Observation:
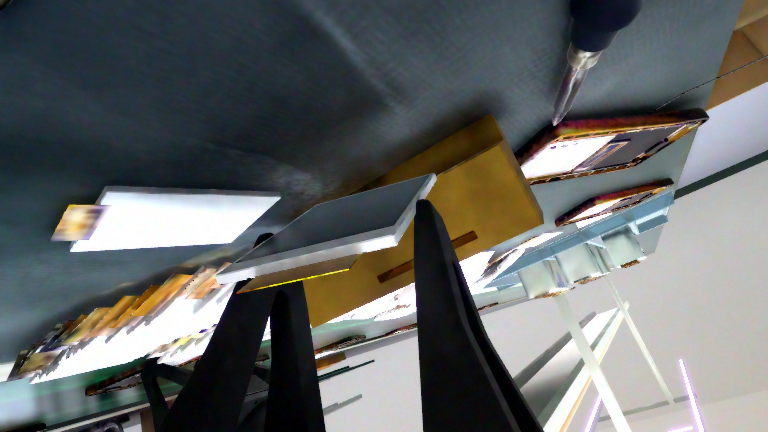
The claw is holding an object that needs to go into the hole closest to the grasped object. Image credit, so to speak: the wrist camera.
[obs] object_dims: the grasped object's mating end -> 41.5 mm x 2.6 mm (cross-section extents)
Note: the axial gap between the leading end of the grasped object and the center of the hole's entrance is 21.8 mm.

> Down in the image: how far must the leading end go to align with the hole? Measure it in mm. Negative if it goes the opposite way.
+27.7
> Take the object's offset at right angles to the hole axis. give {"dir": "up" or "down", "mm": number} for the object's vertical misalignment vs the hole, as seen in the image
{"dir": "up", "mm": 27.7}
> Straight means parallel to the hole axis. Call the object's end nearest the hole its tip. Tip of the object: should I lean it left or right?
Right.
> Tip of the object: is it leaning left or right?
Left.
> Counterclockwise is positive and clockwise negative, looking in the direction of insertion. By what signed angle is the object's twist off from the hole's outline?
-14°
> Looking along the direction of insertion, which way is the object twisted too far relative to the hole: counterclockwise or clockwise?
clockwise
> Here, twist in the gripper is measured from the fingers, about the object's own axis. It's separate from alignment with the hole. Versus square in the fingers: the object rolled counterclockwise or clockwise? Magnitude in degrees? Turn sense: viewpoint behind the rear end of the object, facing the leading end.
counterclockwise, 2 degrees
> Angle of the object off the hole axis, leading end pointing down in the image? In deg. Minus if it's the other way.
-5
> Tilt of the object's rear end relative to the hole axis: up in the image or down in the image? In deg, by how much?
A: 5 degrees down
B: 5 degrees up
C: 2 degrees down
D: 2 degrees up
A
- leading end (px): (374, 192)
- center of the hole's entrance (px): (424, 258)
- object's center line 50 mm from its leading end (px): (317, 249)
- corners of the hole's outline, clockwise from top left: (376, 276), (473, 229), (478, 238), (380, 283)
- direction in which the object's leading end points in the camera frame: [0.22, -0.30, 0.93]
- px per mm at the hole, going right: 2.7
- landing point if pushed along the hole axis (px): (394, 182)
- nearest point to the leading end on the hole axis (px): (409, 278)
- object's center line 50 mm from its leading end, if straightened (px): (298, 230)
